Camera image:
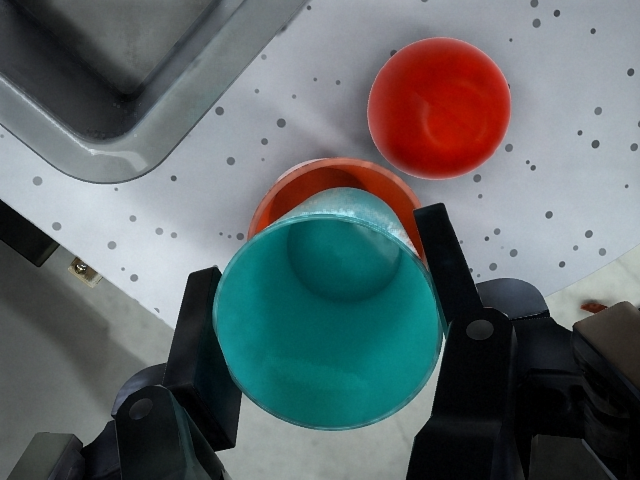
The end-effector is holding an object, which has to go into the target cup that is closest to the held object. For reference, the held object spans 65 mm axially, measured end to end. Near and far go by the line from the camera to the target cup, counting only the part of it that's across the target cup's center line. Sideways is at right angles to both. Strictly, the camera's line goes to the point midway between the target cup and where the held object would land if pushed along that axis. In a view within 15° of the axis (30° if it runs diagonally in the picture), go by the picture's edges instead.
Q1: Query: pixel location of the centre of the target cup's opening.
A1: (340, 250)
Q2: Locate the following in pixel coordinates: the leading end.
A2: (344, 246)
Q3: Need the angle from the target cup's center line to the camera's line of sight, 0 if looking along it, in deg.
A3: 20
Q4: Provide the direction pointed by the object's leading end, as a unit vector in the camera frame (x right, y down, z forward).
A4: [0.09, -0.25, 0.96]
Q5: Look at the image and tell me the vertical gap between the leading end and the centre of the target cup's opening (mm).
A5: 4.0
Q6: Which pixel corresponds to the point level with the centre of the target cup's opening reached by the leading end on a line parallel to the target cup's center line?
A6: (342, 242)
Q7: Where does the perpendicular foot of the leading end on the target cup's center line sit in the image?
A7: (342, 254)
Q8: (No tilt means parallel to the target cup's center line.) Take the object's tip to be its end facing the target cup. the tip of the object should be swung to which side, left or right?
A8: left
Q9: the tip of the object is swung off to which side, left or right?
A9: right
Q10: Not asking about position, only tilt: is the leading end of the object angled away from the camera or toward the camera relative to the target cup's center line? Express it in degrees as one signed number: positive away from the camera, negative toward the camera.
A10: +8
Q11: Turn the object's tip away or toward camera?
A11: toward
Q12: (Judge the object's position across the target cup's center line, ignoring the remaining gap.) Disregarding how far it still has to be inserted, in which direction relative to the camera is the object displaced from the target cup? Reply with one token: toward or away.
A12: toward
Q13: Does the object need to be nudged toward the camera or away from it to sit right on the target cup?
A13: Away from it
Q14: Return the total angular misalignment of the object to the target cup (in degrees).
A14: 13
